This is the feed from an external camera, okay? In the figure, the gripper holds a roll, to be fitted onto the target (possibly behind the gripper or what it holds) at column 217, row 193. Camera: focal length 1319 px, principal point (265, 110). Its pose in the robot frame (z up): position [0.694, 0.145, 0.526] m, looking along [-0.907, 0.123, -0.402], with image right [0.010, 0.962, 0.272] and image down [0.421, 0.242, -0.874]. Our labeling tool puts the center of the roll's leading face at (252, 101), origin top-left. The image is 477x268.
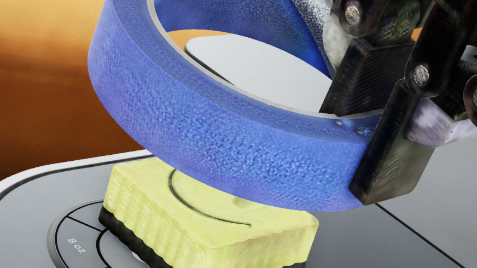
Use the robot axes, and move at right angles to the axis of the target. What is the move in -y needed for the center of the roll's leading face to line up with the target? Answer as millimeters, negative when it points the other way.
1.4
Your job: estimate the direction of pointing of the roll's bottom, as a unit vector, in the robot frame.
[-0.12, -0.07, -0.99]
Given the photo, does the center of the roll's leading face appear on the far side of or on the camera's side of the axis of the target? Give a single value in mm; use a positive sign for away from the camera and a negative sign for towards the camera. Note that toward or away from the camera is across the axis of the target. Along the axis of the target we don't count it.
-5.1
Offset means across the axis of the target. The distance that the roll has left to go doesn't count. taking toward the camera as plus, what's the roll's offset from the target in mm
+5.1 mm
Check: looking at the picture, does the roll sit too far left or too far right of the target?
Too far right
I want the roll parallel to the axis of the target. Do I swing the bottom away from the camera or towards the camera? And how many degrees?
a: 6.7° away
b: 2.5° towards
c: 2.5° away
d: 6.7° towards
d
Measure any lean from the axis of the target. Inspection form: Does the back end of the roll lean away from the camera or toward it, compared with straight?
The back end leans 6.7° toward the camera.
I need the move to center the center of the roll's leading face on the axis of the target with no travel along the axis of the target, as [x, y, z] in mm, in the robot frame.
[-5.3, -1.4, 0.0]
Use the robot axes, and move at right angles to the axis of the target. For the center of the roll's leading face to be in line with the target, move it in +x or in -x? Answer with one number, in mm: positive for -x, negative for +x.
5.3
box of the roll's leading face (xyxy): [86, 7, 409, 212]
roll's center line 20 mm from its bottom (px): (274, 47)
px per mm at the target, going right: 3.2
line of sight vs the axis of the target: 62.2°
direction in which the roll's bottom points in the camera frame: [-0.34, 0.80, 0.50]
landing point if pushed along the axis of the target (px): (221, 202)
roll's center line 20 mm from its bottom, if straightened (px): (270, 42)
